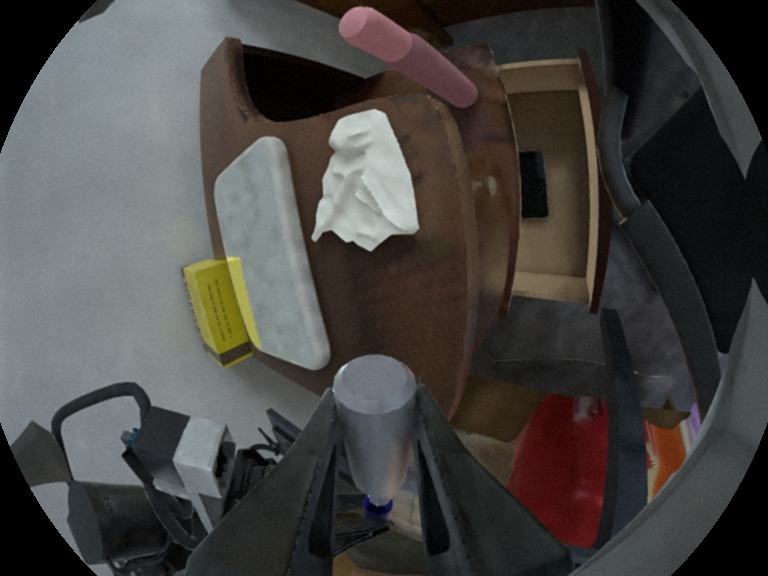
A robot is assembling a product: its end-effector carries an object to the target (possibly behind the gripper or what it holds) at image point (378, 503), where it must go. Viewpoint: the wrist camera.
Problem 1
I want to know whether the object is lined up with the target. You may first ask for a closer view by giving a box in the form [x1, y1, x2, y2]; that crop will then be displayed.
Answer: [340, 430, 440, 530]
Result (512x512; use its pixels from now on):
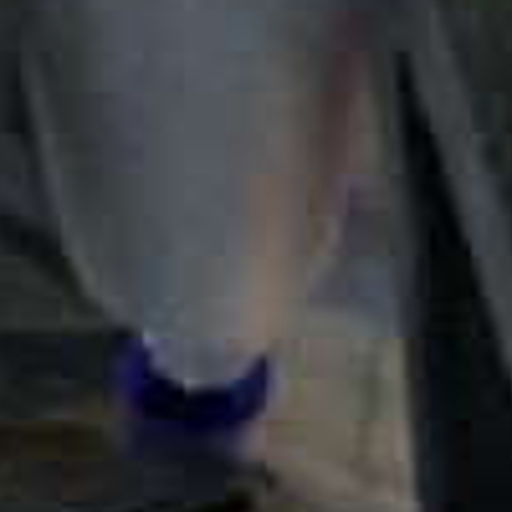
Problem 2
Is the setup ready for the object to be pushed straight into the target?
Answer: Not yet. Swing the object's back end 5.0° right and 5.3° farther from the camera, pivoting on its leading end. Then guide it straight in.
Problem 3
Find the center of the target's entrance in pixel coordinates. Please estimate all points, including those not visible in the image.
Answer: (194, 373)
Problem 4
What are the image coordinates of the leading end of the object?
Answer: (204, 337)
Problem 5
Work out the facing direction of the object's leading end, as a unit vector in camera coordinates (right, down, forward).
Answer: [0.01, 0.89, 0.45]
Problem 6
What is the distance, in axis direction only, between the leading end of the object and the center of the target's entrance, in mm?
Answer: 10.2 mm
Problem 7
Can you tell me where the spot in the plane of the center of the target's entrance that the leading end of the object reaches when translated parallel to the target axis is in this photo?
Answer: (197, 370)
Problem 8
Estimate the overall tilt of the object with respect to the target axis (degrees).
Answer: 7.3°
